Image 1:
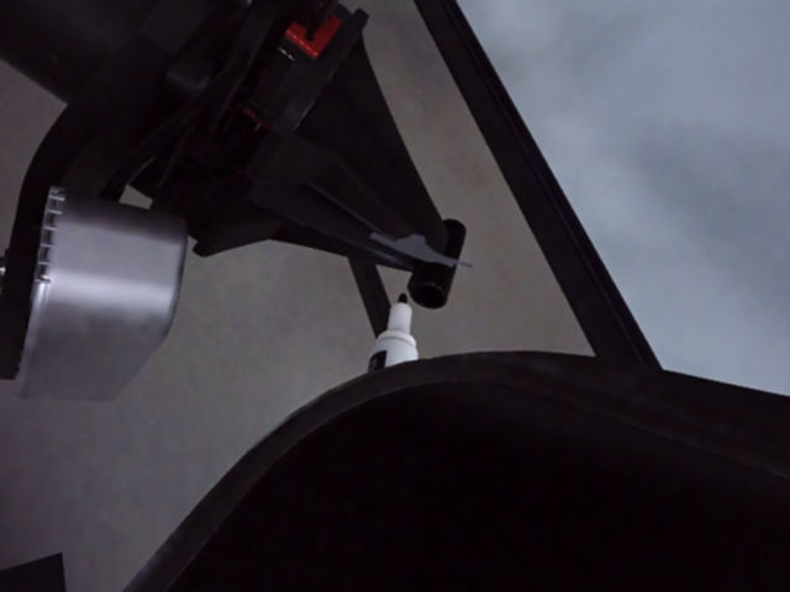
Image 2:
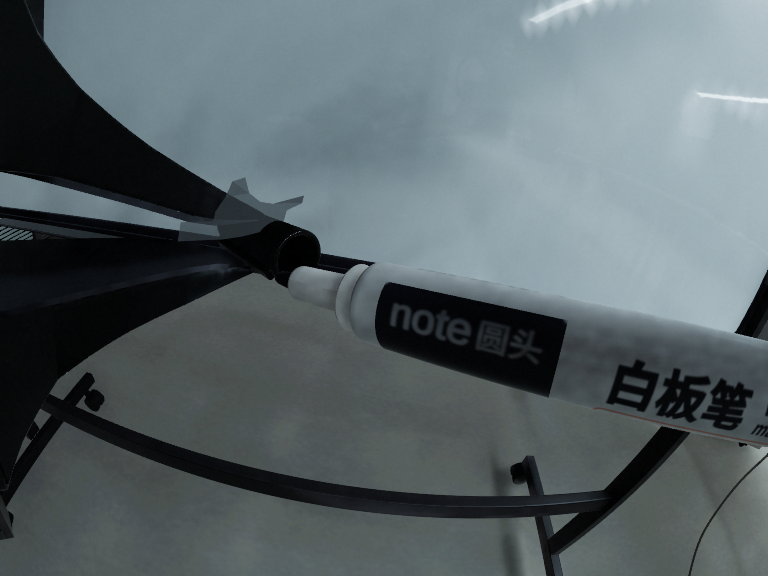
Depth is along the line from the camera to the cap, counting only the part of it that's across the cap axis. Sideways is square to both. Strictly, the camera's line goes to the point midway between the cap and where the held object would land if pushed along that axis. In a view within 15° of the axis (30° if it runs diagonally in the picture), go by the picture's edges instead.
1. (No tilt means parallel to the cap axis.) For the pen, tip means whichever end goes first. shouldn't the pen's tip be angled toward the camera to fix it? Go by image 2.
no
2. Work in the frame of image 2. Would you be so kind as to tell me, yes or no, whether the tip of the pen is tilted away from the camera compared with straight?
No
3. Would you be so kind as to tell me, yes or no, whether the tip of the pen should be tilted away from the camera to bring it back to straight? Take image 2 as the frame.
Yes
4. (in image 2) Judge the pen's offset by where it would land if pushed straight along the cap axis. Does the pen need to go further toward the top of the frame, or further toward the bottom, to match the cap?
Further toward the top
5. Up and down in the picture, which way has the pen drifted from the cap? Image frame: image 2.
Down
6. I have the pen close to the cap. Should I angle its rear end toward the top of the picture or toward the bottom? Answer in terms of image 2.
Bottom
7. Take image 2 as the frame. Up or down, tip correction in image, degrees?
Up 12.3°
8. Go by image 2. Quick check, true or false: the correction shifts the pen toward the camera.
False
